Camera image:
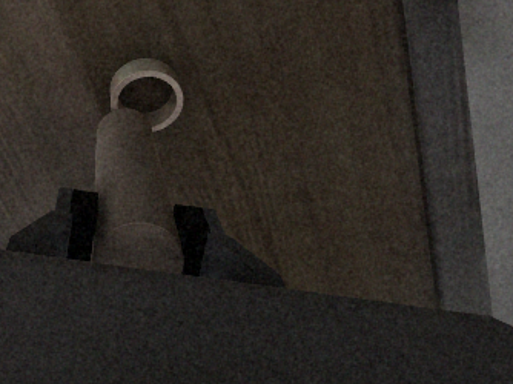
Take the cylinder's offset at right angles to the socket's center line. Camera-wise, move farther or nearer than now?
Nearer
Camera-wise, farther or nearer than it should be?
Farther
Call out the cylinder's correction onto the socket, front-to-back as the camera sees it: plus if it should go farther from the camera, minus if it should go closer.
-8.4 mm
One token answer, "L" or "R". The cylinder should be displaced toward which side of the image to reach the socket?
R
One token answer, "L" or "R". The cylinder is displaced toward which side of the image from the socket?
L
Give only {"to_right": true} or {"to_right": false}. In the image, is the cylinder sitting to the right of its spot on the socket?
{"to_right": false}
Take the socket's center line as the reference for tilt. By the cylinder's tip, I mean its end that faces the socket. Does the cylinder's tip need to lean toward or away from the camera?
It needs to lean toward the camera.
